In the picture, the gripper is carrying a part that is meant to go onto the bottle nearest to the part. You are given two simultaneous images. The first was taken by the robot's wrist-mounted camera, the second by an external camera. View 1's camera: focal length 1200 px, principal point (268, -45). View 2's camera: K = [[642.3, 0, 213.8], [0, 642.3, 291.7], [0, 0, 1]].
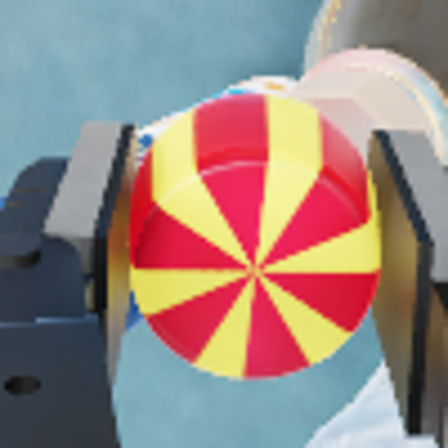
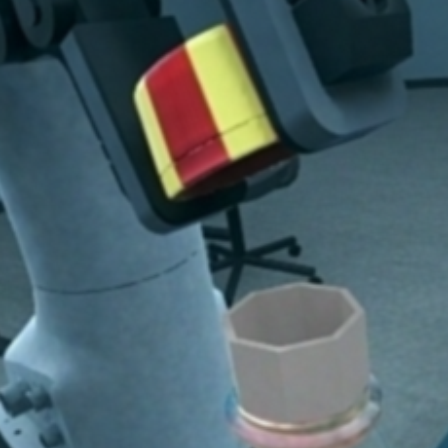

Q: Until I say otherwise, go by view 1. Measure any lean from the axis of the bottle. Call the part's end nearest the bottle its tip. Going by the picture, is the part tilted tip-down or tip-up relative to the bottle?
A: tip-up
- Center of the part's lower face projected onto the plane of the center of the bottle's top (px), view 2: (282, 319)
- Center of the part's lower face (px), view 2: (260, 162)
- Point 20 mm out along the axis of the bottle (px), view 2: (276, 209)
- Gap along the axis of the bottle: 29 mm
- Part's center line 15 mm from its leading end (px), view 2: (223, 75)
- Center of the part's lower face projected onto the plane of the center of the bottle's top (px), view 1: (329, 153)
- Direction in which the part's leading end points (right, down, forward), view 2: [0.39, 0.92, 0.04]
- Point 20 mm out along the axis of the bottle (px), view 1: (278, 205)
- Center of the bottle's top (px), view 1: (328, 167)
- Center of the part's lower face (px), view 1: (252, 207)
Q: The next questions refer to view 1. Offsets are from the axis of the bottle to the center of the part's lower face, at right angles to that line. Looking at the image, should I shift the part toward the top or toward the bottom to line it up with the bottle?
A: Shift it toward the bottom of the image.
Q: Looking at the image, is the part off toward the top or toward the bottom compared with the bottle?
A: It's off toward the top of the image.
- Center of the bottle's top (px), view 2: (290, 313)
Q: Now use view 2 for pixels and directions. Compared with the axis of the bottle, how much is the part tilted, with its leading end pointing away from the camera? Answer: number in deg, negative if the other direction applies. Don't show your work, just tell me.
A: -21
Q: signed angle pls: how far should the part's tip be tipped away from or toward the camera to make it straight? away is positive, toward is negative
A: +21°
